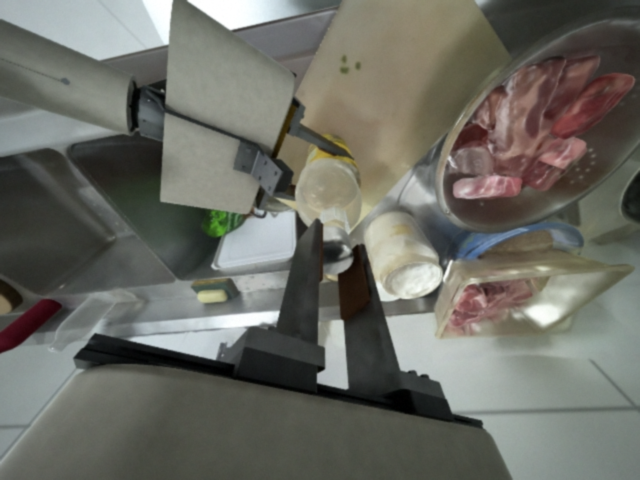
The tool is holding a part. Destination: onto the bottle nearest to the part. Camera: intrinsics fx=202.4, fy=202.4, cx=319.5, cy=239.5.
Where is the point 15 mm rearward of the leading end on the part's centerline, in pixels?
x=330, y=256
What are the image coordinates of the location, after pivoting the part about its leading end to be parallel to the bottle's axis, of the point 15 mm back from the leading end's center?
x=330, y=256
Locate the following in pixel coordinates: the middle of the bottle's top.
x=334, y=231
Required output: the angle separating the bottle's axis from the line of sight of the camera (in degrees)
36.2°
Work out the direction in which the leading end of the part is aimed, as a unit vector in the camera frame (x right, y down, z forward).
[-0.01, -0.62, 0.79]
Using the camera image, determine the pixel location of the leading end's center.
x=329, y=242
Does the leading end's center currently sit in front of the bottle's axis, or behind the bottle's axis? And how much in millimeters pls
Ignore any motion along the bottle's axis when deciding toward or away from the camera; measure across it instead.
Behind, 5.2 mm
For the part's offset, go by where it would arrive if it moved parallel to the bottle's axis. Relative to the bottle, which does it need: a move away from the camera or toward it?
toward
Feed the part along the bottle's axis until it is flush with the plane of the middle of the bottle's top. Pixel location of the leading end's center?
x=329, y=237
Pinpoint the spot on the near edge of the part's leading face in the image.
x=328, y=225
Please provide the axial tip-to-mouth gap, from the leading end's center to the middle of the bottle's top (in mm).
6.4 mm
